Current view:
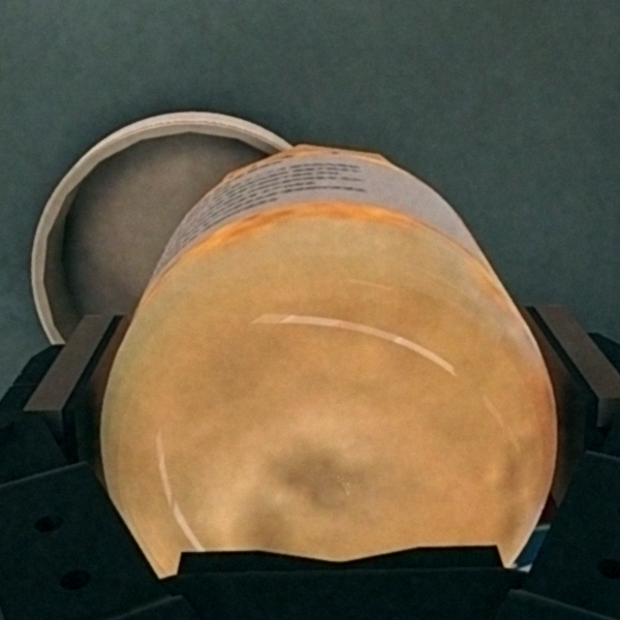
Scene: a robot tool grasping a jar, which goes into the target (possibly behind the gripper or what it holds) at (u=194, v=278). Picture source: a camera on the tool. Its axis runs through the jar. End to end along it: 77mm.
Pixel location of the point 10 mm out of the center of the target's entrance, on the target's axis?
(192, 294)
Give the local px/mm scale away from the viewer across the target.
4.4
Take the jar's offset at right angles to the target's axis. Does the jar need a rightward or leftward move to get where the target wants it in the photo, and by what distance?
Leftward, 27 mm
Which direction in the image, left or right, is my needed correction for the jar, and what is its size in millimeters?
Left, 27 mm
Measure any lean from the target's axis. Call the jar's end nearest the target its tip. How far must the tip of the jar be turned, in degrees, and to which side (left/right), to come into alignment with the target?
4 degrees, left
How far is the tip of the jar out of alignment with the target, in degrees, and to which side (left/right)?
4 degrees, right
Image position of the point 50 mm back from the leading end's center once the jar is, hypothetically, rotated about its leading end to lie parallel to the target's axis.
(347, 389)
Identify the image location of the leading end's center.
(320, 287)
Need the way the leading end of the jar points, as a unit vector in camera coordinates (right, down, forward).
[-0.01, -0.27, 0.96]
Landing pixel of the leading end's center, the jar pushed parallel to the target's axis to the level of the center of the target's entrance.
(318, 280)
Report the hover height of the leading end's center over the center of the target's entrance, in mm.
4 mm
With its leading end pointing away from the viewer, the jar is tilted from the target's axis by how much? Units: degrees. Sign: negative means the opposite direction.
-1
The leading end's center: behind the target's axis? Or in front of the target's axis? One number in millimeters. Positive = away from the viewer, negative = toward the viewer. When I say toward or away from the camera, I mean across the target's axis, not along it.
2
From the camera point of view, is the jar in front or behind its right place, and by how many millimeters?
Behind, 2 mm
